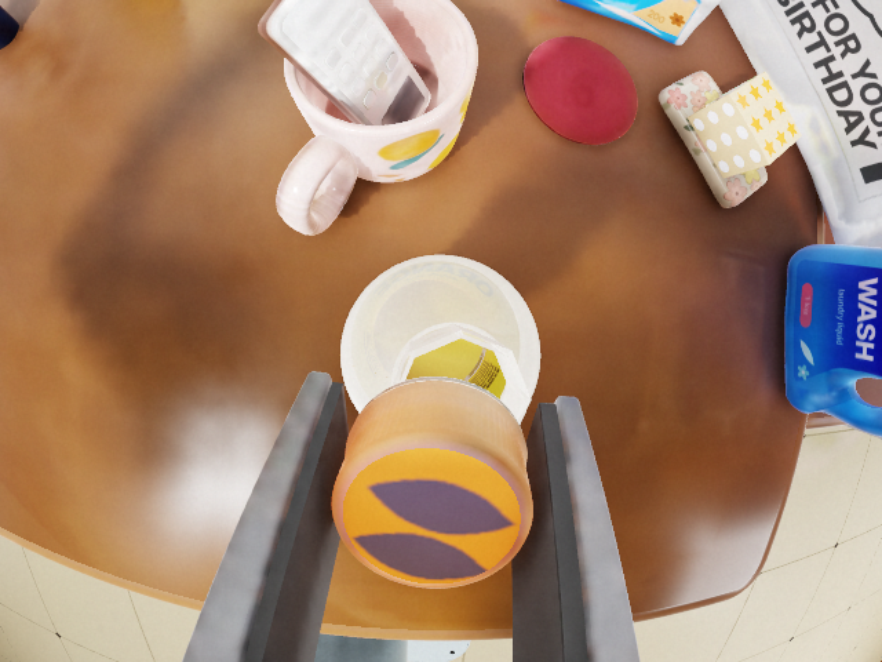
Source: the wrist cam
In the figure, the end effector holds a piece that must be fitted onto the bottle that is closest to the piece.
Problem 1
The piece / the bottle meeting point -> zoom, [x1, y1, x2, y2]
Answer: [190, 252, 600, 662]
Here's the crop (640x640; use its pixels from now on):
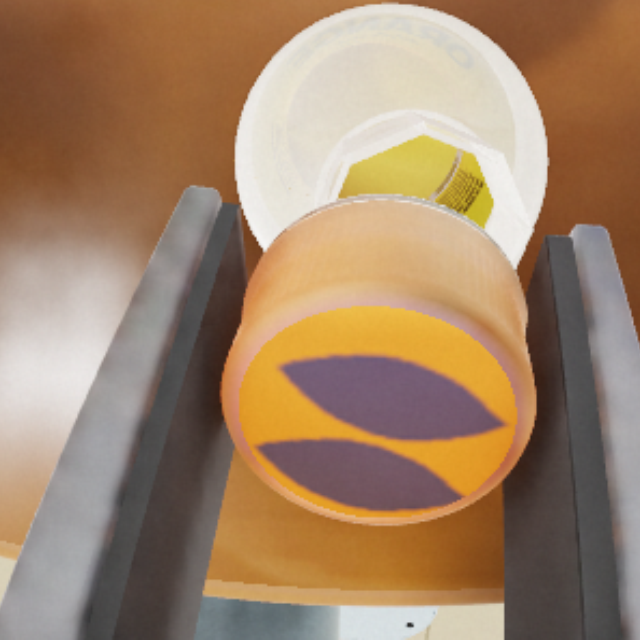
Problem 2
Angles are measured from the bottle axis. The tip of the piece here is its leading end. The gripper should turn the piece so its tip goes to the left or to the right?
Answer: So the tip goes to the left.
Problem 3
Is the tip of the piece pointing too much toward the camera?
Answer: Yes
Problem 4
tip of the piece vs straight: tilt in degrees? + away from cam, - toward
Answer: -6°
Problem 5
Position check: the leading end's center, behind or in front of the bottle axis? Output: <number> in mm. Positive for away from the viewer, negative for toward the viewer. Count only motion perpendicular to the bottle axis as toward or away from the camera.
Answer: 7.9
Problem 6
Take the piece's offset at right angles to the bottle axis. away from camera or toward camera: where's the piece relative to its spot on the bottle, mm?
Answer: away from camera, 7.9 mm
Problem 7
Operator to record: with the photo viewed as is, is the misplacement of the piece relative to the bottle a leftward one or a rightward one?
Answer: Leftward
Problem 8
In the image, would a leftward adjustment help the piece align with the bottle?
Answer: No
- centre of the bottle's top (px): (423, 235)
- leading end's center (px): (385, 322)
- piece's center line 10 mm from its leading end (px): (381, 368)
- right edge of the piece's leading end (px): (523, 294)
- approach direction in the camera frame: [-0.07, -0.11, 0.99]
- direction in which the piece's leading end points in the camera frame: [0.04, -0.24, 0.97]
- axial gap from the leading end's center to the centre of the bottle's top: 5.7 mm
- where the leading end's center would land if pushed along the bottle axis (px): (382, 305)
